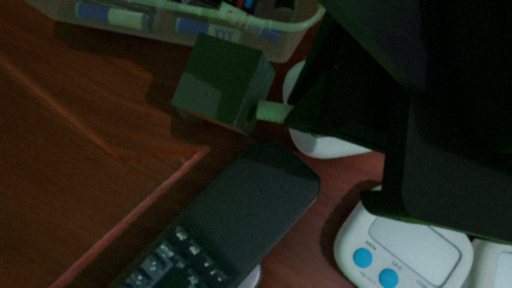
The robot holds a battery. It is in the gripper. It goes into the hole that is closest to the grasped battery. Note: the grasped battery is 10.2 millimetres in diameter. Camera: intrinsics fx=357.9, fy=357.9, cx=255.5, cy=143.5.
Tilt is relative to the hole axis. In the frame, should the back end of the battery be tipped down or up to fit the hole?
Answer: down
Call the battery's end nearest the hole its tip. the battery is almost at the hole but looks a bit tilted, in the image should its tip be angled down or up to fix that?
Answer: its tip should be angled up.
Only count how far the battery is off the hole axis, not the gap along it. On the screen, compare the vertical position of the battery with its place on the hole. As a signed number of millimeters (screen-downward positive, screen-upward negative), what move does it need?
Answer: +3.1 mm
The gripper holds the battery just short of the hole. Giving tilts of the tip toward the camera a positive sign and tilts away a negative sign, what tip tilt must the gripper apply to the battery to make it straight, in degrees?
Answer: -13.2°
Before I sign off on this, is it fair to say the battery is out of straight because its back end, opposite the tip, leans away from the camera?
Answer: Yes
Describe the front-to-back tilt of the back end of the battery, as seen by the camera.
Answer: Leaning away from the camera
